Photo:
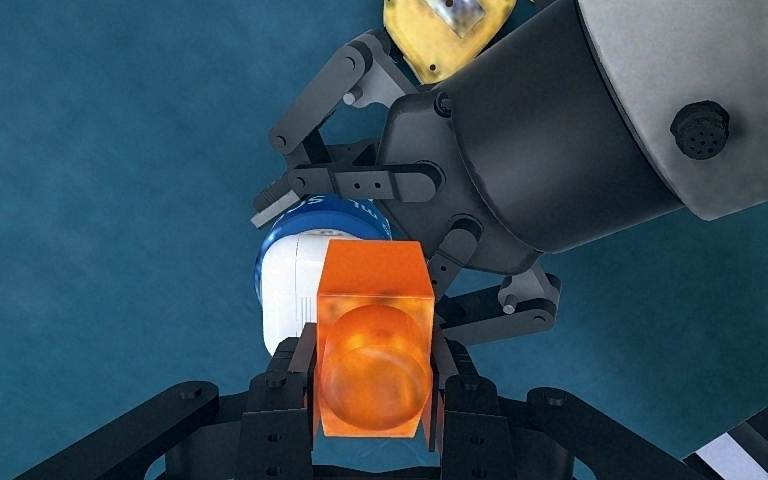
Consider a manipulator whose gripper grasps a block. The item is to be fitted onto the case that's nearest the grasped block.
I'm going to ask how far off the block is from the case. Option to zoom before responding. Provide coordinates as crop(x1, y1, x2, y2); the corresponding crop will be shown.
crop(230, 100, 580, 450)
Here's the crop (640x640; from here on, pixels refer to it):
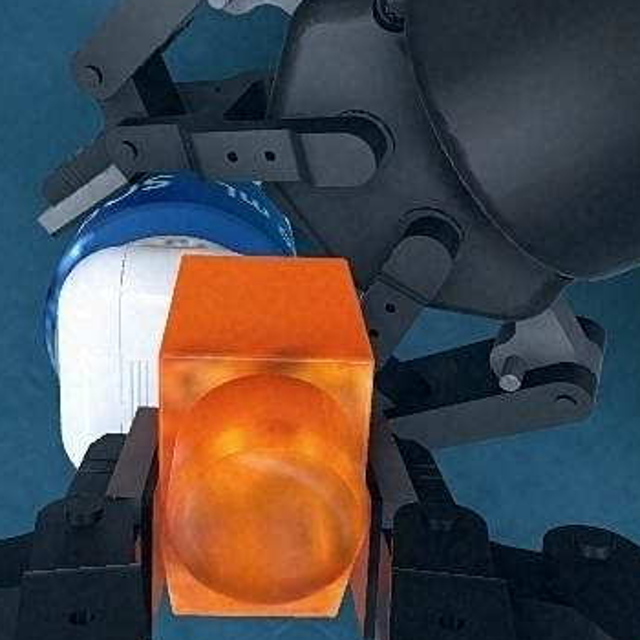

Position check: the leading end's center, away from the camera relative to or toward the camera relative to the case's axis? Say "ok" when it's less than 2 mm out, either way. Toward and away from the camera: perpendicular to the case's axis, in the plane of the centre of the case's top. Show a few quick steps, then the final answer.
Leading end at [259, 409], case at [164, 393]
Gap along the axis ≈ 12.0 mm
Pushed straight on, it lands at [259, 381]
Its miss has a component of 21.3 px toward the camera
Scale that way ≈ 4.54 px/mm
Offset = 21.3 / 4.54 = 4.7 mm
=> Toward

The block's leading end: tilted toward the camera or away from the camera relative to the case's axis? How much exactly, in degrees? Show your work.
If it were straight, the block would be seen about 27° from end-on
It's seen about 29° from end-on
Its tail end leans 29 - 27 = 2° away from the camera, so its leading end points toward the camera
=> 2 degrees toward

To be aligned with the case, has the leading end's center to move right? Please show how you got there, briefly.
Leading end at [259, 409], case at [164, 393]
Gap along the axis ≈ 12.0 mm
Pushed straight on, it lands at [259, 381]
Its miss has a component of 93.5 px right
Scale that way ≈ 5.0 px/mm
Offset = 93.5 / 5.0 = 18.7 mm
=> No

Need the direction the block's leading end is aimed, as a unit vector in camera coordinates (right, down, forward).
[-0.02, -0.33, 0.94]

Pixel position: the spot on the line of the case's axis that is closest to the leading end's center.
[158, 421]
